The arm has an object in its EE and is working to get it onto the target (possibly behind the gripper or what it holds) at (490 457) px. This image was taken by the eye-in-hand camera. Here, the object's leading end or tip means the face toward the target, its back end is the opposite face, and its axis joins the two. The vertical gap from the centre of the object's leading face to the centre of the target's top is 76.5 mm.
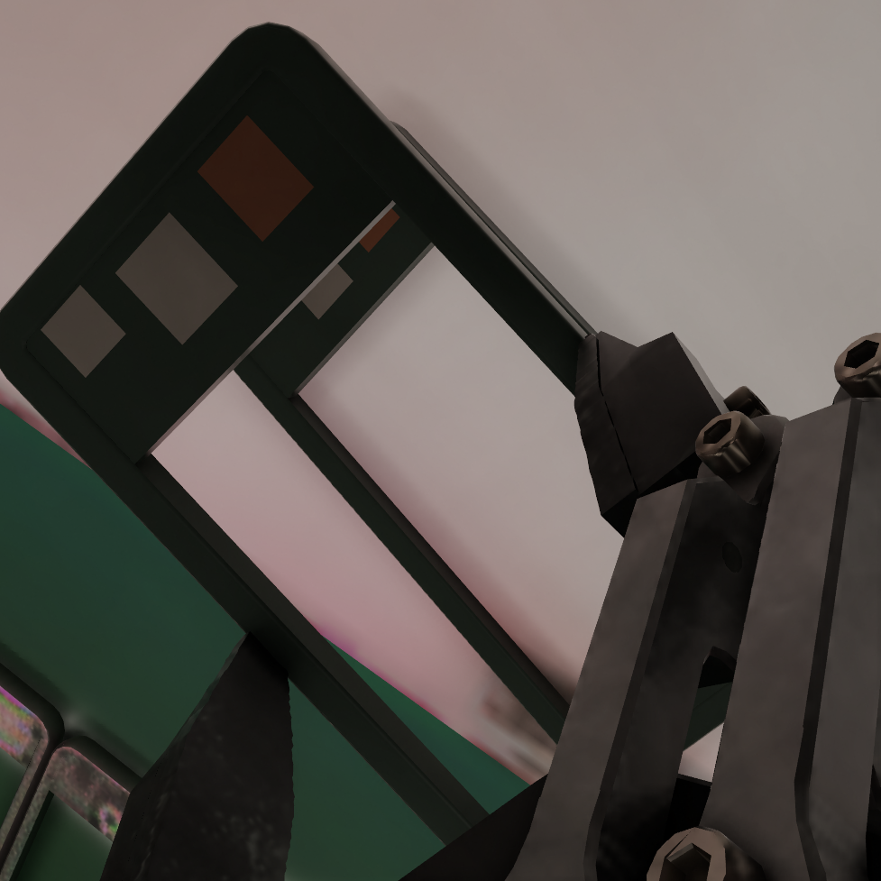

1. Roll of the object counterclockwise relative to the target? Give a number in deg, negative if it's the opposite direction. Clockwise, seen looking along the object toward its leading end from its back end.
-2
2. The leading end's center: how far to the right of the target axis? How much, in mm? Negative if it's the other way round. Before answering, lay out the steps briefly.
Leading end at [466, 544], target at [490, 457]
Gap along the axis ≈ 76.5 mm
Pushed straight on, it lands at [569, 460]
Its miss has a component of 78.5 px right
Scale that way ≈ 4.04 px/mm
Offset = 78.5 / 4.04 = 19.4 mm
Final answer: 19.4
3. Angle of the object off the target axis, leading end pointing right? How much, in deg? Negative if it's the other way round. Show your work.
Leading end at [466, 544]
10 mm back along its center line: [456, 564]
If it were straight, that would be at [445, 560]
The difference has a component of 9.9 px right
At about 5.99 px/mm, that's 9.9 / 5.99 = 1.7 mm
Its back end leans asin(1.7 / 10) = 10° that way, so its leading end points left
Final answer: -10
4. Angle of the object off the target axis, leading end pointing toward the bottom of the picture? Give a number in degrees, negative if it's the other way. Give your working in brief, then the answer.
Leading end at [466, 544]
10 mm back along its center line: [456, 564]
If it were straight, that would be at [445, 560]
The difference has a component of 3.5 px toward the bottom of the picture
At about 6.09 px/mm, that's 3.5 / 6.09 = 0.6 mm
Its back end leans asin(0.6 / 10) = 3° that way, so its leading end points toward the top of the picture
Final answer: -3
